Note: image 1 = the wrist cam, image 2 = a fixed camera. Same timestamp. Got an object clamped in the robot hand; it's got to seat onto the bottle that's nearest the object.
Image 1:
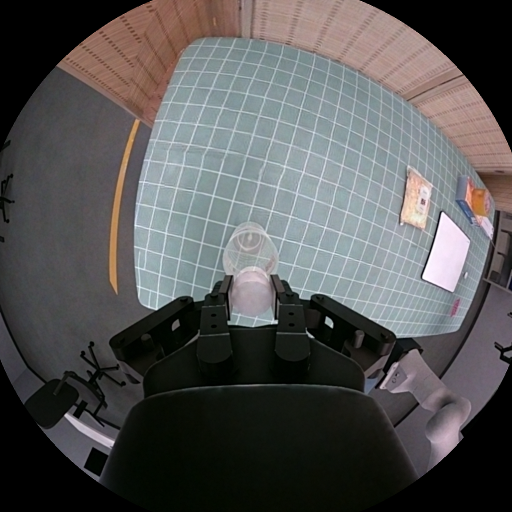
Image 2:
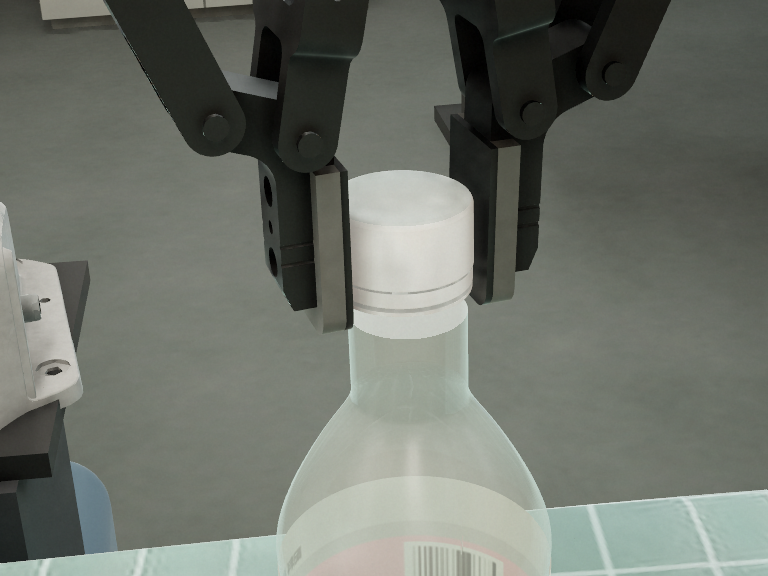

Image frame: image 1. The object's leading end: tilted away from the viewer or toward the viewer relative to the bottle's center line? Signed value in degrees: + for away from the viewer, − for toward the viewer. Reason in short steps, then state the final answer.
If it were straight, the object would be seen about 25° from end-on
It's seen about 25° from end-on
Its tail end leans 25 - 25 = 0°
Answer: 0
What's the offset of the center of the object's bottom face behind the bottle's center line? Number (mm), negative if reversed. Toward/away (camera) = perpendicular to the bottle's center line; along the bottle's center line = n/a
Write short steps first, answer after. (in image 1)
Image 1: leading end at (251,288), bottle at (252,280)
Image 2: leading end at (401,284), bottle at (407,309)
Let g be the gap along the axis, d the offset away from image 1's camera, and s the offset to the right in image 1
s ≈ -0.8 mm
In image 1 it looks 5.9 mm out along the axis: 0.38 g + 0.92 d + 0.01 s = 5.9
In image 2 it looks 5.6 mm out along the axis: 0.88 g + 0.44 d - 0.18 s = 5.6
Solving: g = 3.8 mm, d = 4.9 mm
Answer: +4.9
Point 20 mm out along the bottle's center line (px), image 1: (252,291)
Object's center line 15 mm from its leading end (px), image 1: (251,296)
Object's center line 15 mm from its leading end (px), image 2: (400,221)
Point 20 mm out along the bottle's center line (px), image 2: (405,225)
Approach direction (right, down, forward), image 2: [0.03, 0.89, 0.46]
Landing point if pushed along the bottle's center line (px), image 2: (402,299)
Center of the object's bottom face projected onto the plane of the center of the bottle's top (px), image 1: (251,286)
